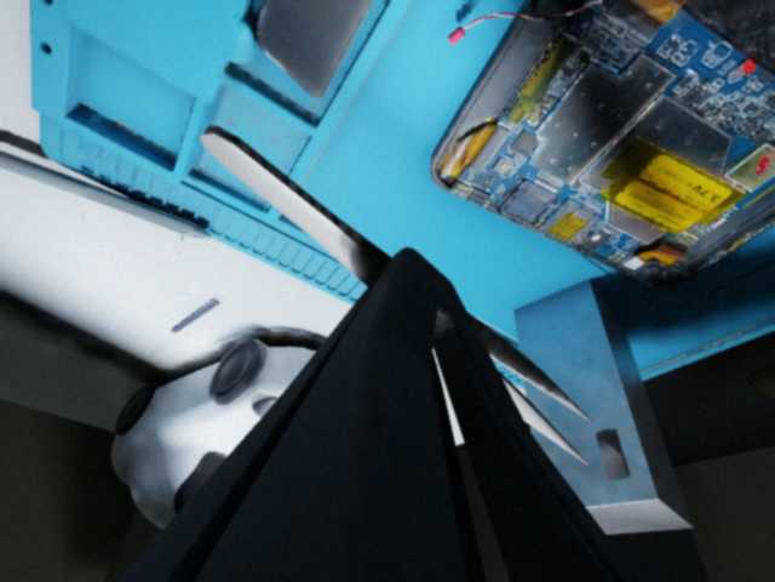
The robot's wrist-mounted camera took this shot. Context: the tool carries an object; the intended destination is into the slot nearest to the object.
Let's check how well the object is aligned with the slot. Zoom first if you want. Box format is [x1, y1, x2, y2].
[500, 360, 670, 530]
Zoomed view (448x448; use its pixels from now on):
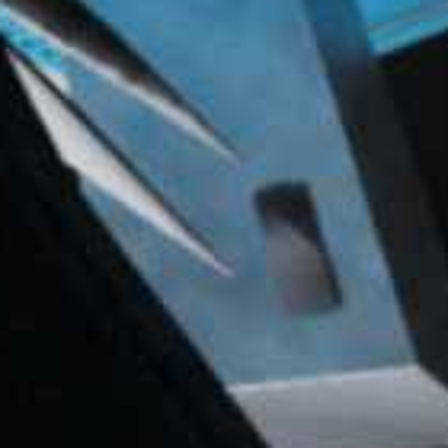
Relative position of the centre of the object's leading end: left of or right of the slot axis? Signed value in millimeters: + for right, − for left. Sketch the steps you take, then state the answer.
Leading end at (241, 219), slot at (295, 246)
Gap along the axis ≈ 12.1 mm
Pushed straight in, it lands at (282, 253)
Its miss has a component of 14.2 px left
Scale that way ≈ 8.3 px/mm
Offset = 14.2 / 8.3 = 1.7 mm
So: -1.7
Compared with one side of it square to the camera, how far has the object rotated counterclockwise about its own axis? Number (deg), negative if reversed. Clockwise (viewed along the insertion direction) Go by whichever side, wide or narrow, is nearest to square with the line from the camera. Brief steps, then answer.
Across its leading end, its midline runs from (237, 279) to (245, 162)
Square to the camera, that would run from (204, 264) to (278, 174)
So it's rolled about 34° counterclockwise
So: 34
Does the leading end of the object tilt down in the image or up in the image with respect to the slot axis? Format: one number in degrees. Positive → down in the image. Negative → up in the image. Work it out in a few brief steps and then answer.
Leading end at (241, 219)
50 mm back along its center line: (20, 43)
If it were straight, that would be at (20, 39)
The difference has a component of 3.8 px down in the image
At about 9.05 px/mm, that's 3.8 / 9.05 = 0.4 mm
Its back end leans asin(0.4 / 50) = 0° that way
So: 0
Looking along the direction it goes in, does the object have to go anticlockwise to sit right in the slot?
Yes
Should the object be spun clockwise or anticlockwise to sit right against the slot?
anticlockwise
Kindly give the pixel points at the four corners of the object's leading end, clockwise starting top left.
(242, 162), (248, 163), (240, 279), (234, 278)
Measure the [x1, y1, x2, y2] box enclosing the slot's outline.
[254, 180, 339, 317]
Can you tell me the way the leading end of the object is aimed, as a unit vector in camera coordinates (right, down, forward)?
[0.68, 0.53, 0.52]
